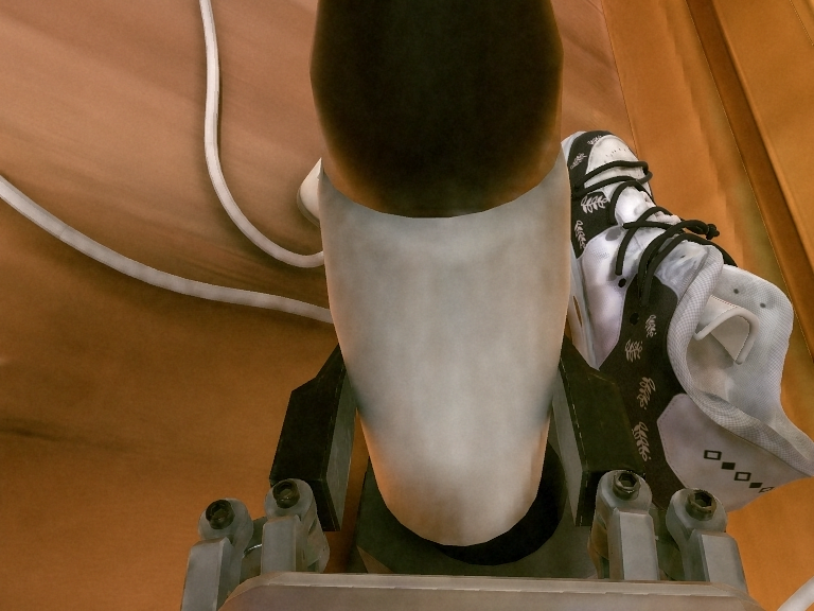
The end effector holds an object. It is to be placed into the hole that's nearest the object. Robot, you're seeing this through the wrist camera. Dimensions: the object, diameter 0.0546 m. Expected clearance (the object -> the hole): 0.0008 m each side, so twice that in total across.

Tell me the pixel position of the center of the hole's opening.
(483, 481)
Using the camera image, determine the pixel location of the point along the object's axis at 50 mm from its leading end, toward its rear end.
(452, 383)
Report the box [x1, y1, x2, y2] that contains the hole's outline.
[402, 410, 567, 565]
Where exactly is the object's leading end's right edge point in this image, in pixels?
(537, 468)
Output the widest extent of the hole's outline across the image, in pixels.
166 px
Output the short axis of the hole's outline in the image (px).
154 px
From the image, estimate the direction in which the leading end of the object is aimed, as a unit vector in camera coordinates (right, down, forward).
[0.09, 0.67, 0.73]
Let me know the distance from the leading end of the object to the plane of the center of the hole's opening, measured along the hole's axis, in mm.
9 mm
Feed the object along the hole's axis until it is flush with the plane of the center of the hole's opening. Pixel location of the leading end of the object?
(458, 479)
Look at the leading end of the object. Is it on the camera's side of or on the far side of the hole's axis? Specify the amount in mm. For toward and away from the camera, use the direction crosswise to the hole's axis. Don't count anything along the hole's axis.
Far side, 1 mm
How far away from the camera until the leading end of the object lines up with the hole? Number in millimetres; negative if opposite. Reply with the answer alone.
-1
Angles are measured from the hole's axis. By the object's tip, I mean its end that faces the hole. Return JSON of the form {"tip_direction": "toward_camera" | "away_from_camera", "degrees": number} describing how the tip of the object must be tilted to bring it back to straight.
{"tip_direction": "away_from_camera", "degrees": 2}
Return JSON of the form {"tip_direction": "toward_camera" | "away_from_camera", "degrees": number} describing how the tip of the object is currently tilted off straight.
{"tip_direction": "toward_camera", "degrees": 2}
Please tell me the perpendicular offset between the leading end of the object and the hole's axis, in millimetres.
9 mm
